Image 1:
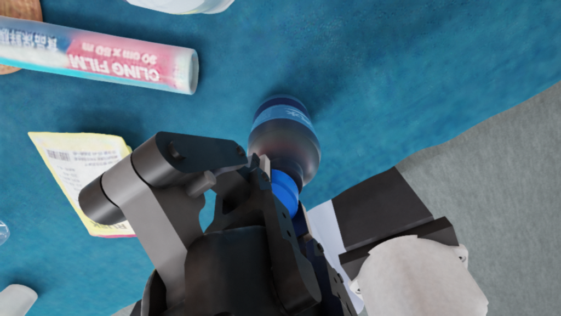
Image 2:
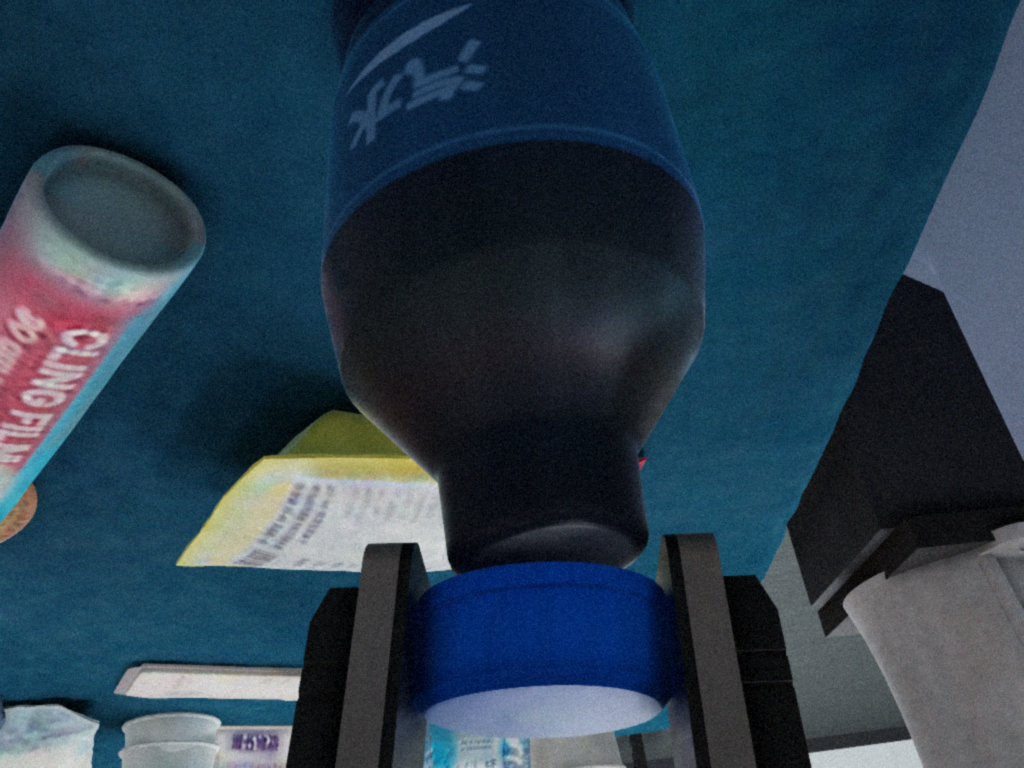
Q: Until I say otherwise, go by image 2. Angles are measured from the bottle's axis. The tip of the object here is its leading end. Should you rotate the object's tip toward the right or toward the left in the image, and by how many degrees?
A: Toward the left, 5°
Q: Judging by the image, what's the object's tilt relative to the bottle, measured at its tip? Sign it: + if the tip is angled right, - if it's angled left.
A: 5°
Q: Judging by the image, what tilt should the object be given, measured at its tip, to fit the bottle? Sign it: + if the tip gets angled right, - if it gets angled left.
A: -5°
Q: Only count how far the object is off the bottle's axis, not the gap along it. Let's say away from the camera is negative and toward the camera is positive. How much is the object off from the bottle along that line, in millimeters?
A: -6.0 mm
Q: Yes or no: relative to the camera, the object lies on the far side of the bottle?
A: Yes
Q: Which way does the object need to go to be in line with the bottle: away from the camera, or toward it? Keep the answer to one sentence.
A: It needs to go toward the camera.
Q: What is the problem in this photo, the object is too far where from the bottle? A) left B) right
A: A
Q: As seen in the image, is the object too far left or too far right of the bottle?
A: Too far left
